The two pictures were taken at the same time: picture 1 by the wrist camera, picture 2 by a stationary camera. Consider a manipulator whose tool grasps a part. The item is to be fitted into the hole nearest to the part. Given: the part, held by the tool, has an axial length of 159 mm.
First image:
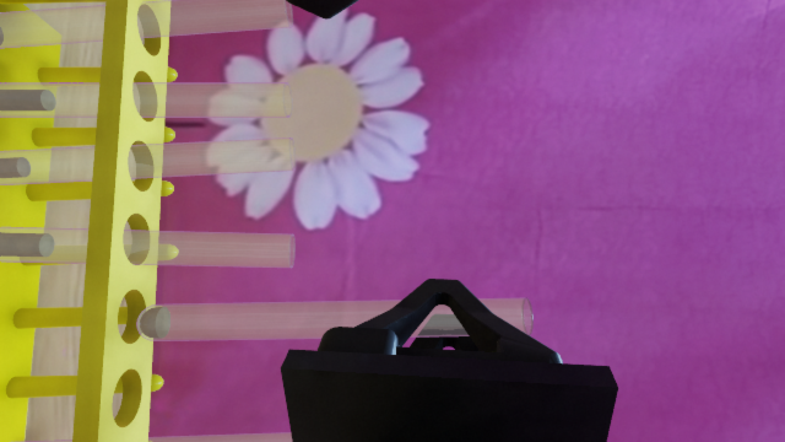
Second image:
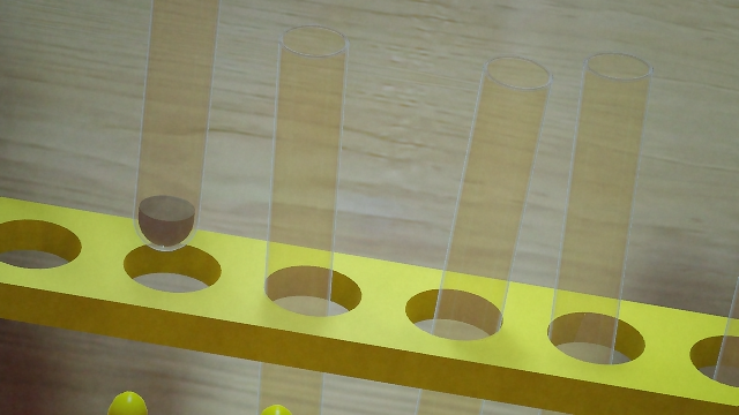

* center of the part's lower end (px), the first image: (139, 322)
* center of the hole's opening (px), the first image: (132, 316)
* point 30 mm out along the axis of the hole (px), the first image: (205, 314)
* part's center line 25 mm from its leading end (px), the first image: (199, 321)
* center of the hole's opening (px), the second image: (172, 267)
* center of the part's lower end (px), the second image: (163, 247)
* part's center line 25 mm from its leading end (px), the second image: (172, 148)
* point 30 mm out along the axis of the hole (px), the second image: (184, 151)
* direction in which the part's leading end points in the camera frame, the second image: [-0.11, 0.89, 0.45]
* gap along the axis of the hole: 3.8 mm
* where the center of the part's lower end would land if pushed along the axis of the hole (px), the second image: (162, 261)
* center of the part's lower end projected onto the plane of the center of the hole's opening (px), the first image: (129, 323)
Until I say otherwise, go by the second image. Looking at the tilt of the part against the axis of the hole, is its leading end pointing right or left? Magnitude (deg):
0°
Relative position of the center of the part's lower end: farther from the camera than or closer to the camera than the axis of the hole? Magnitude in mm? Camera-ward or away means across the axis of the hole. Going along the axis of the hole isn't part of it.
2.1 mm farther
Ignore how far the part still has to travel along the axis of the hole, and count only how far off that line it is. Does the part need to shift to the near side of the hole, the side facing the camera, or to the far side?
near
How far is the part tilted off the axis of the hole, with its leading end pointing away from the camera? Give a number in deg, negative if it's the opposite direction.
-2
